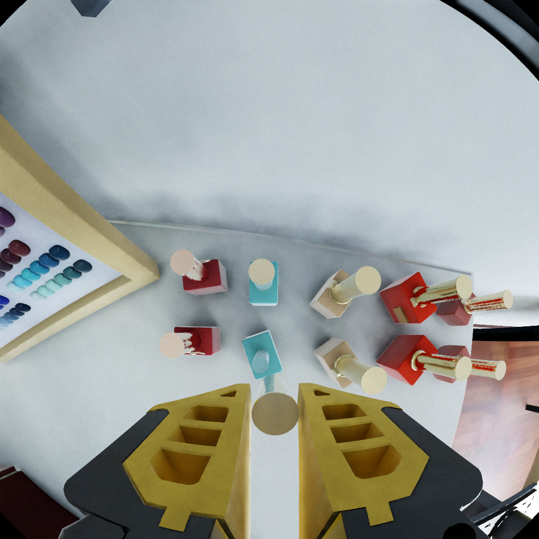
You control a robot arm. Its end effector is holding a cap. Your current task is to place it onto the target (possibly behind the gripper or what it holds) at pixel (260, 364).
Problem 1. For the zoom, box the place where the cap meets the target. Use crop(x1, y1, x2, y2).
crop(220, 340, 320, 440)
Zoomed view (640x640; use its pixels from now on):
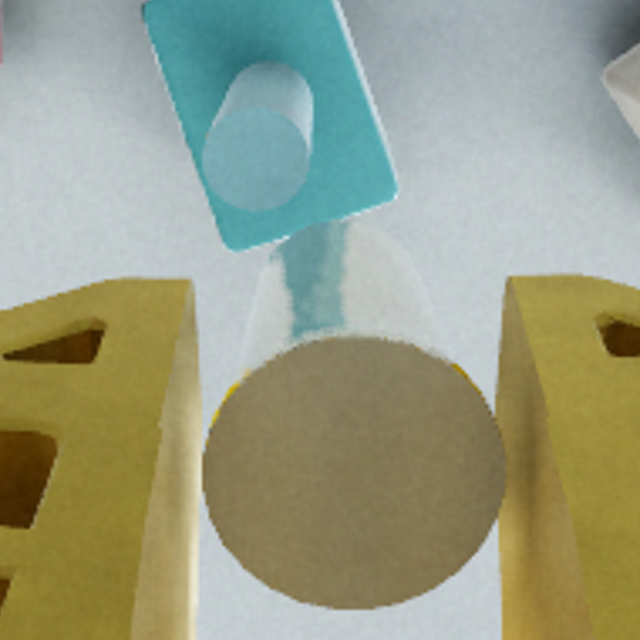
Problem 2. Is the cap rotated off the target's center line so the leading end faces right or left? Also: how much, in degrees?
0°
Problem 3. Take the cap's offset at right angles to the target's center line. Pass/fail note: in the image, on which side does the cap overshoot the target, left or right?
Right
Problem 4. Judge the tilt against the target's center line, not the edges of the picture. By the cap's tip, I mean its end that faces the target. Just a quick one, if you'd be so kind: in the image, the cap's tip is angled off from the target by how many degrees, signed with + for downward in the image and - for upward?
+3°
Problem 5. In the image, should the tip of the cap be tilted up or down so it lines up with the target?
up
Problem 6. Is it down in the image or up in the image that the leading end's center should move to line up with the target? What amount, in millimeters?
8 mm up
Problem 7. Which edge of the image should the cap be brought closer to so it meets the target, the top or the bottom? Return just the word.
top
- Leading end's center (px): (339, 299)
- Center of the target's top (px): (256, 159)
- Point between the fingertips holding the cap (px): (350, 330)
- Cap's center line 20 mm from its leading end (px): (344, 360)
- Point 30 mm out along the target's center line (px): (238, 231)
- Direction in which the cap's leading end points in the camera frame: [0.00, 0.26, 0.96]
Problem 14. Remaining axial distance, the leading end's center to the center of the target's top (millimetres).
Can't tell exactly from nearly end-on: about 9 to 24 mm. A side view would help.
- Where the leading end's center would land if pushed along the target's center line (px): (336, 246)
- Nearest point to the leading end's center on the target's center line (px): (246, 200)
